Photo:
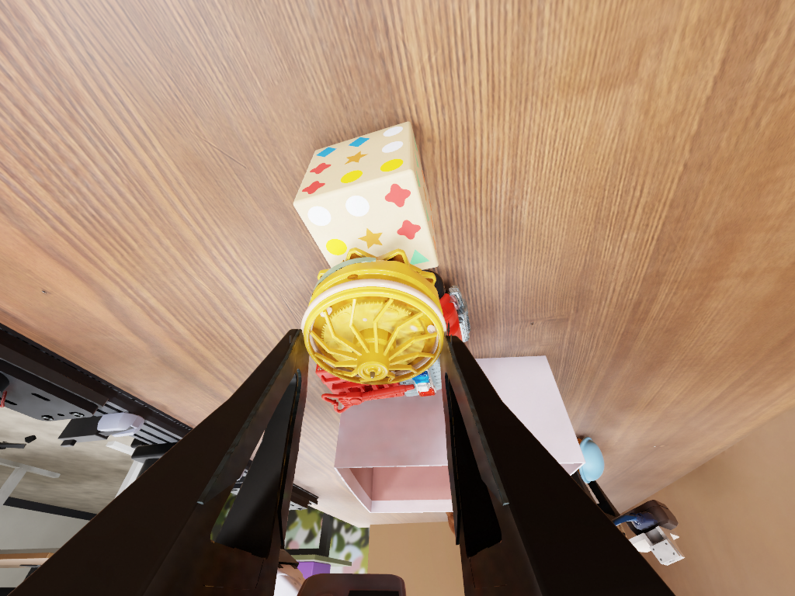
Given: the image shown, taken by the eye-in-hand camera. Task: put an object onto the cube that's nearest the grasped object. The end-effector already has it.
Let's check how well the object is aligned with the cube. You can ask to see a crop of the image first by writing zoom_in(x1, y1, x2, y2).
zoom_in(210, 160, 530, 480)
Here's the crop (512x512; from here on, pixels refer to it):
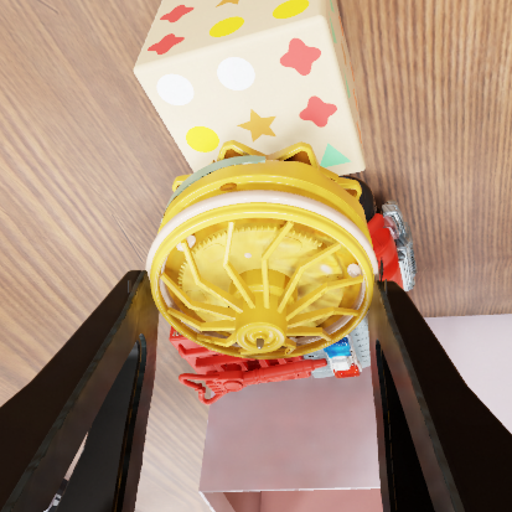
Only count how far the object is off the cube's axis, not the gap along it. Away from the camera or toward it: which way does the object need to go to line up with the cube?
toward
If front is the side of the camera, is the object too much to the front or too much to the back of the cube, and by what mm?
Too much to the back, 10.9 mm.
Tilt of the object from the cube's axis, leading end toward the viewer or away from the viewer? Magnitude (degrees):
6° away
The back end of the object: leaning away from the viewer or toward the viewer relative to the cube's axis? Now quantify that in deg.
6° toward
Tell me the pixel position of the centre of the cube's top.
x=259, y=126
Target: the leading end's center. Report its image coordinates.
x=267, y=220
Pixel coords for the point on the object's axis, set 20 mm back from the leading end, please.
x=264, y=278
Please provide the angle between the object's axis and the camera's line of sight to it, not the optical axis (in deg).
41
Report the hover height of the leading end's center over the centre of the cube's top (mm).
24.1
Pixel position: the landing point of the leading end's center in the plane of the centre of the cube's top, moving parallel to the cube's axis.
x=271, y=158
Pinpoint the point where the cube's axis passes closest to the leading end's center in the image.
x=254, y=188
